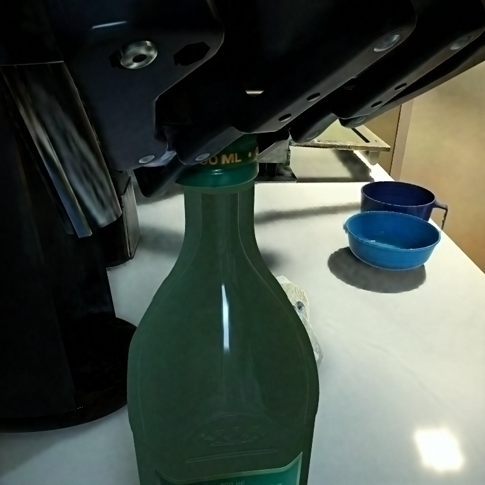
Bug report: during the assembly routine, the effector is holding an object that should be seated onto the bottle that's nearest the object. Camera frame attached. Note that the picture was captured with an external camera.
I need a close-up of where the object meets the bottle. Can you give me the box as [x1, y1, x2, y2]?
[130, 100, 280, 250]
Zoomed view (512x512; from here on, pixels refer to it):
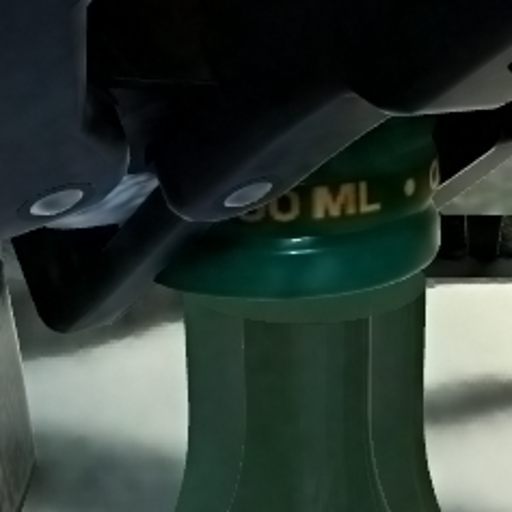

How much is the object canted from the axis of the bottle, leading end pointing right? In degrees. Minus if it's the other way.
+1.8

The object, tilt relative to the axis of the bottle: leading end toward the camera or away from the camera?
Toward

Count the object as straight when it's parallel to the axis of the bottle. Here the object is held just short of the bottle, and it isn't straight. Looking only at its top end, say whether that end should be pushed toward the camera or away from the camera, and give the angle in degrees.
Toward the camera, 3.8°

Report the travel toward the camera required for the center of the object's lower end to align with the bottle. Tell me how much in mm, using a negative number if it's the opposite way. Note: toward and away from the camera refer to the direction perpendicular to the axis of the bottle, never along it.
-2.0

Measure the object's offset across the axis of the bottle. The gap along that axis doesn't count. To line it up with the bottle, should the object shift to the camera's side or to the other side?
the other side

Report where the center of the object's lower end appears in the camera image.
(286, 260)

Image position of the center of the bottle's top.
(305, 280)

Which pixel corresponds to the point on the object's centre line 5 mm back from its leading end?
(284, 212)

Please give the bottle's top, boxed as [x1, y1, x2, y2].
[181, 242, 426, 323]

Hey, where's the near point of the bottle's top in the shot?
(306, 324)

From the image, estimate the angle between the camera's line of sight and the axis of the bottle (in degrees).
70.6

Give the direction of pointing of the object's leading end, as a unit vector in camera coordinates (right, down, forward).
[0.02, 0.92, 0.39]

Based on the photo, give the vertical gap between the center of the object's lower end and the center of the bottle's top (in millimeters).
2.8

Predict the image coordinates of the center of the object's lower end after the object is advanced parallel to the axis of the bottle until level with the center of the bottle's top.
(287, 286)
